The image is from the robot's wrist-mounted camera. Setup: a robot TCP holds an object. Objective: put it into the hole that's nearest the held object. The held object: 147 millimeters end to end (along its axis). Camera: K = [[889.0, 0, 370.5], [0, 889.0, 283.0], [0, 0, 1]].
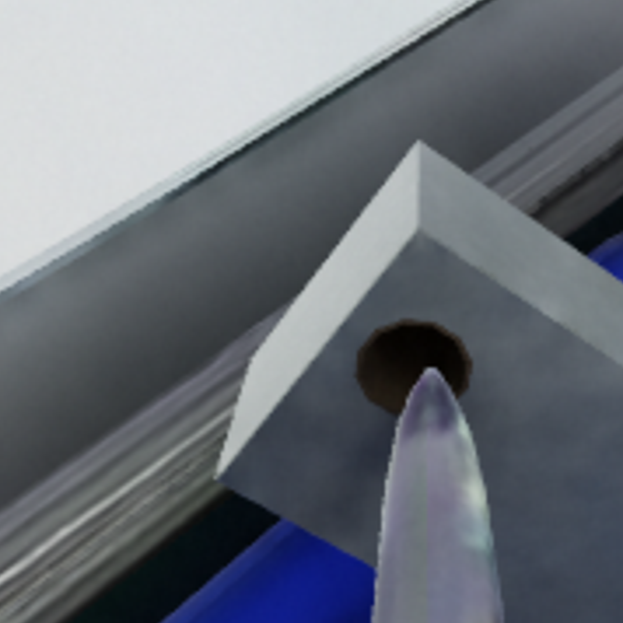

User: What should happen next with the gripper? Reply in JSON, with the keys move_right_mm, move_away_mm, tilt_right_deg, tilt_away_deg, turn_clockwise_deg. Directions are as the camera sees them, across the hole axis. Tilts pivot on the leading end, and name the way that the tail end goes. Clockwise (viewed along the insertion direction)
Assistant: {"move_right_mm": -2.8, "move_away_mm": 1.7, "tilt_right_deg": 0, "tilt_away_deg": -3, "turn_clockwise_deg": 0}

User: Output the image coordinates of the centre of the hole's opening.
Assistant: [413, 369]

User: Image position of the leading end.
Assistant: [431, 372]

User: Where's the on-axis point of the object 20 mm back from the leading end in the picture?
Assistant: [433, 461]

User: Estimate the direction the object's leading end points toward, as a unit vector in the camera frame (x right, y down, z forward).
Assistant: [0.04, -0.51, 0.86]

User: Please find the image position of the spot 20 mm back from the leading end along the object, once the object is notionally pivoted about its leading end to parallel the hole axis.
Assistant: [433, 454]

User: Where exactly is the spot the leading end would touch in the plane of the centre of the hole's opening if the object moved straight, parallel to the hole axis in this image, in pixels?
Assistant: [431, 360]
